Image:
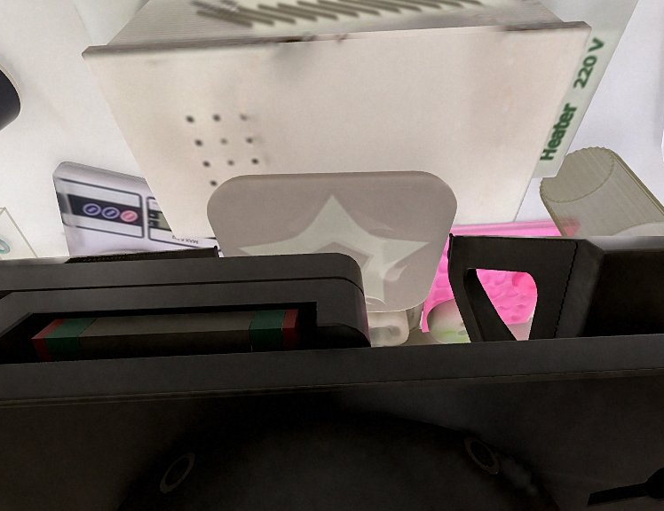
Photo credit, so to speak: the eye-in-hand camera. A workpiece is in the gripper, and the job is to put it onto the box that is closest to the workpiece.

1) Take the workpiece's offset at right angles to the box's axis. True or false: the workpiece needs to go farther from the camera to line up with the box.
False
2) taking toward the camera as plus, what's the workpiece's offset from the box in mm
-20.5 mm
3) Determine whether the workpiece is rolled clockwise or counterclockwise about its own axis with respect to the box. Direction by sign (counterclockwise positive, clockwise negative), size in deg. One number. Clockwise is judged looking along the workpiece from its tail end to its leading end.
-2
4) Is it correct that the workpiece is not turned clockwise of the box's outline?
No
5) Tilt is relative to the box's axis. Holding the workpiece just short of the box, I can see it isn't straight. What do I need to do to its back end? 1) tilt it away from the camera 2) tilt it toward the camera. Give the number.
2
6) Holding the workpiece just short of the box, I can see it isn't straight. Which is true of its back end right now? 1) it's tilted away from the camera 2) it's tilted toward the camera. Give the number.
1
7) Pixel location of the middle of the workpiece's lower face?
(334,249)
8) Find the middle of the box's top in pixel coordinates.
(342,155)
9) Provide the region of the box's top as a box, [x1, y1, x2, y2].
[74, 25, 597, 239]
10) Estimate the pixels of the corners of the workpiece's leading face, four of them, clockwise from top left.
(200,174), (460,168), (421,297), (251,303)
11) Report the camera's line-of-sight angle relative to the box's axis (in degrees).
34
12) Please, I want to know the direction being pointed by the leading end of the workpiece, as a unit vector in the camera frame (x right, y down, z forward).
[-0.04, -0.80, 0.60]
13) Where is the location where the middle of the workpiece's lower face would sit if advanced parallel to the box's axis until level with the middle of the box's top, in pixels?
(333,197)
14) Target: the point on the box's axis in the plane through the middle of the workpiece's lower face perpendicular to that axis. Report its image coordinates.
(344,207)
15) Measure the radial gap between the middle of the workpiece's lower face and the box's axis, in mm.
20.9
